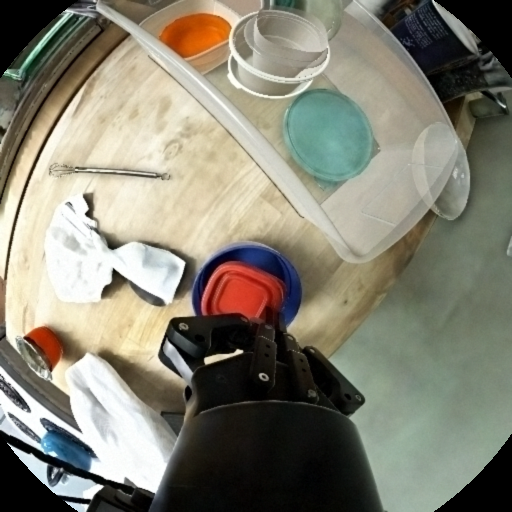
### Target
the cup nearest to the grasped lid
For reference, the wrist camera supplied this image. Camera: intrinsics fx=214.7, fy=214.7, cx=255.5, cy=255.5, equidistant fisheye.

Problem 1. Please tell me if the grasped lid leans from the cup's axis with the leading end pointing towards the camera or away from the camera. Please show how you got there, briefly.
Leading end at [243, 299]
10 mm back along its center line: [242, 304]
If it were straight, that would be at [244, 304]
The difference has a component of 1.1 px towards the camera
At about 1.02 px/mm, that's 1.1 / 1.02 = 1.1 mm
Its rear end leans asin(1.1 / 10) = 6° that way, so its leading end points away from the camera
Final answer: Away

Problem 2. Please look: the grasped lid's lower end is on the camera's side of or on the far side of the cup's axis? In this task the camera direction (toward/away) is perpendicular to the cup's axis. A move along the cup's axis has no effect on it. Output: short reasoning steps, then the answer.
Leading end at [243, 299], cup at [248, 300]
Gap along the axis ≈ 7.6 mm
Pushed straight in, it lands at [243, 296]
Its miss has a component of 5.6 px towards the camera
Scale that way ≈ 0.94 px/mm
Offset = 5.6 / 0.94 = 6.0 mm
Final answer: Camera's side

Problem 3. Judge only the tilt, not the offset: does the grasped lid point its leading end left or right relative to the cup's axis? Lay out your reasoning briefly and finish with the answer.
Leading end at [243, 299]
10 mm back along its center line: [242, 304]
If it were straight, that would be at [244, 304]
The difference has a component of 2.1 px left
At about 1.16 px/mm, that's 2.1 / 1.16 = 1.8 mm
Its rear end leans asin(1.8 / 10) = 10° that way, so its leading end points right
Final answer: Right

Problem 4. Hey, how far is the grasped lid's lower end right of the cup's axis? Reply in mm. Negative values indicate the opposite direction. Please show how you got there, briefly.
Leading end at [243, 299], cup at [248, 300]
Gap along the axis ≈ 7.6 mm
Pushed straight in, it lands at [243, 296]
Its miss has a component of 4.0 px left
Scale that way ≈ 1.06 px/mm
Offset = 4.0 / 1.06 = 3.8 mm
Final answer: -3.8
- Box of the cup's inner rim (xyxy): [193, 248, 299, 343]
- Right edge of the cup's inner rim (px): [300, 289]
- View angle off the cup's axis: 27°
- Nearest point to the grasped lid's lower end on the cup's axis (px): [248, 304]
